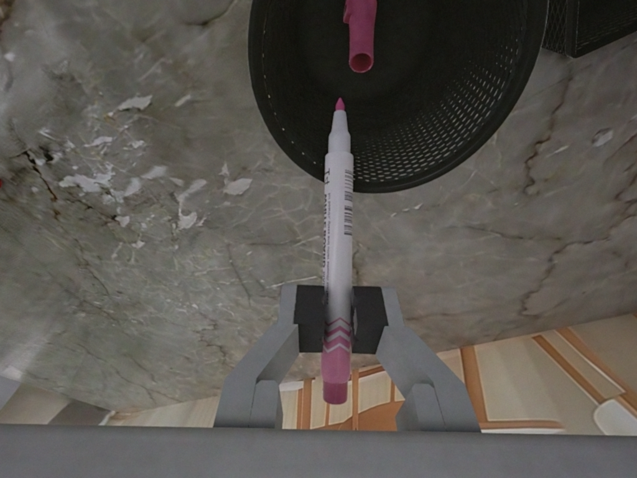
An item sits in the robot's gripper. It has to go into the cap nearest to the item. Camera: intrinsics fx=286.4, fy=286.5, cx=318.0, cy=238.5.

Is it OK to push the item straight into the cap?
Not yet. Swing the item's back end 11.4° to the near side, pivoting on its leading end. Move the item 8 mm right and 8 mm to the far side. Then guide it straight in.
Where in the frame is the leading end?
(340, 98)
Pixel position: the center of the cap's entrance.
(361, 62)
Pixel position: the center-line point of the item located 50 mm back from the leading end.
(338, 222)
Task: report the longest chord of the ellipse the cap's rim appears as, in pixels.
21 px
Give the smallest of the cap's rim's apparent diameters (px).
18 px
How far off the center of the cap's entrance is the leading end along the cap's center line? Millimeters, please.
28 mm
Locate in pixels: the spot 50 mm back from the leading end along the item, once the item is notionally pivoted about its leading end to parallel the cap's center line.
(335, 214)
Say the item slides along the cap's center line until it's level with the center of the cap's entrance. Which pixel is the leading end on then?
(342, 46)
